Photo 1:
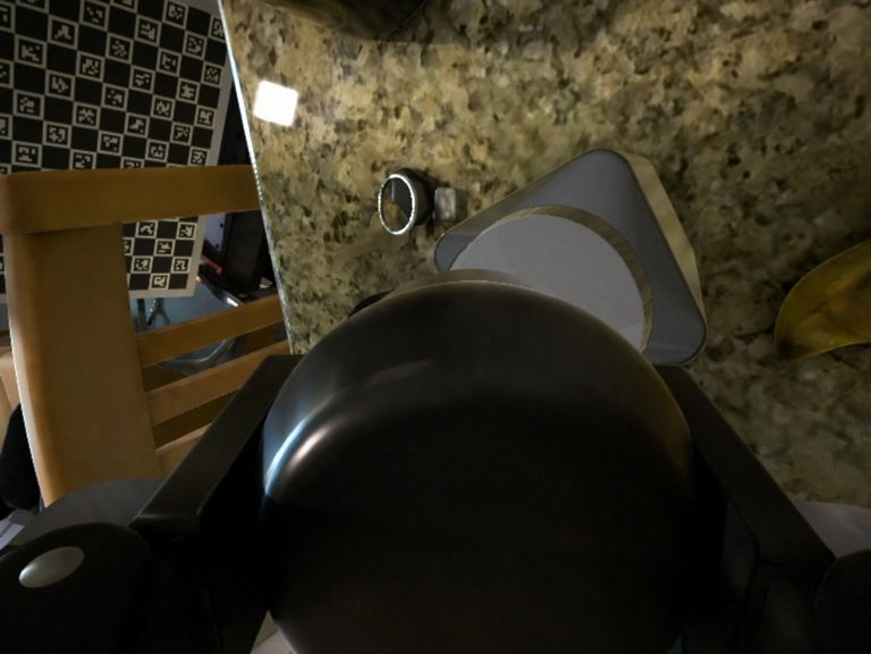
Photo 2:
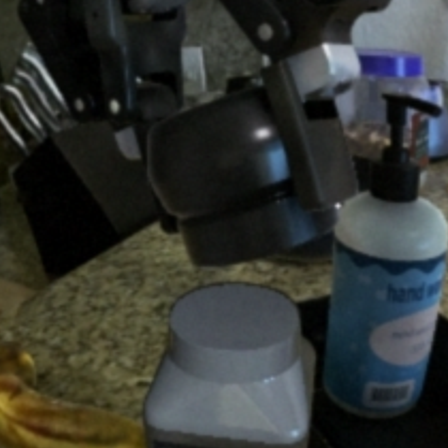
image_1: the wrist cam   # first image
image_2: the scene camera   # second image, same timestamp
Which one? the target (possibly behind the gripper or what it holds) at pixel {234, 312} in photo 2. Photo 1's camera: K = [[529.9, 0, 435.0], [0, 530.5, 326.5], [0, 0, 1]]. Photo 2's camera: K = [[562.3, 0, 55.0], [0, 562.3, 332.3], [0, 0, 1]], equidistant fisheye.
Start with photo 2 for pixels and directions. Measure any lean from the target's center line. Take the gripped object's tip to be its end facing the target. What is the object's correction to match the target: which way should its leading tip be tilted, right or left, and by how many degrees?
Left, 17 degrees
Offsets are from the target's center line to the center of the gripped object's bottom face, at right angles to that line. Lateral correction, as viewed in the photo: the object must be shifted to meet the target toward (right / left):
Left
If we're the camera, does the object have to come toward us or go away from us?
toward us
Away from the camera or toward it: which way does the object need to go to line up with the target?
toward
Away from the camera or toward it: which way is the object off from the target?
away
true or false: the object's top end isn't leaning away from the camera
false
